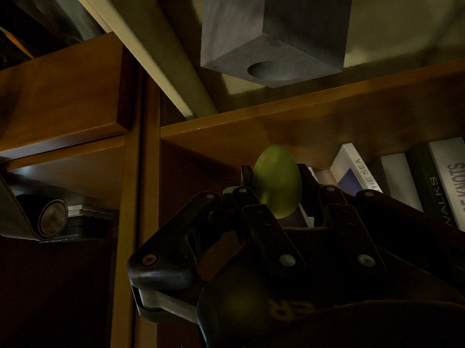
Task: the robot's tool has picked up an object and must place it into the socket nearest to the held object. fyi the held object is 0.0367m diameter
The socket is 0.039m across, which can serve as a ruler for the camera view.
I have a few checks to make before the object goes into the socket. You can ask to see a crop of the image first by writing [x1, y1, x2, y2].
[150, 0, 420, 270]
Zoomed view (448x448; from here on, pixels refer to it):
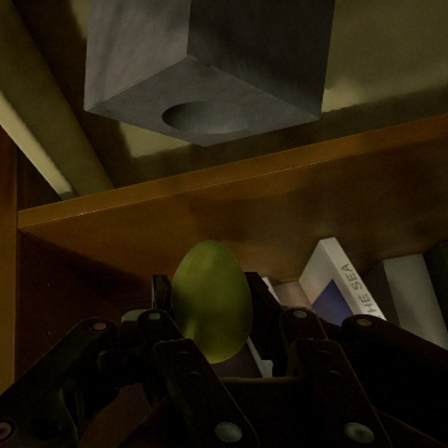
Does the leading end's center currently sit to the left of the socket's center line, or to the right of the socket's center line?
right
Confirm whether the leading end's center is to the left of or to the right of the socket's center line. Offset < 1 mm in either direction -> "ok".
right
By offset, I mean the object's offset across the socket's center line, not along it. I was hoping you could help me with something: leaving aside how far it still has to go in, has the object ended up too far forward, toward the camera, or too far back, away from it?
back
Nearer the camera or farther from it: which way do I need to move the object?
Nearer the camera.
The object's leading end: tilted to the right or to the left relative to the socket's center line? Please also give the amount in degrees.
4° left
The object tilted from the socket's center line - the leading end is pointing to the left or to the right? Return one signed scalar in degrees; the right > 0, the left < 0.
-4
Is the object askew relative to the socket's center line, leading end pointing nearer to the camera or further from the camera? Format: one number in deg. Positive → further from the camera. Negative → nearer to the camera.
19
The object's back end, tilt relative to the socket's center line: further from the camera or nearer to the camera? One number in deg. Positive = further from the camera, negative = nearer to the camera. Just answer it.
-19
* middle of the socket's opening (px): (208, 119)
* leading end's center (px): (210, 240)
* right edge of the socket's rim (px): (257, 120)
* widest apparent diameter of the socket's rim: 96 px
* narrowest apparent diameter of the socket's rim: 33 px
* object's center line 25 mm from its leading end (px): (208, 295)
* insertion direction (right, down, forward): [0.07, -0.99, -0.12]
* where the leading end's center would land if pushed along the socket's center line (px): (221, 125)
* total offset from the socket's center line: 9 mm
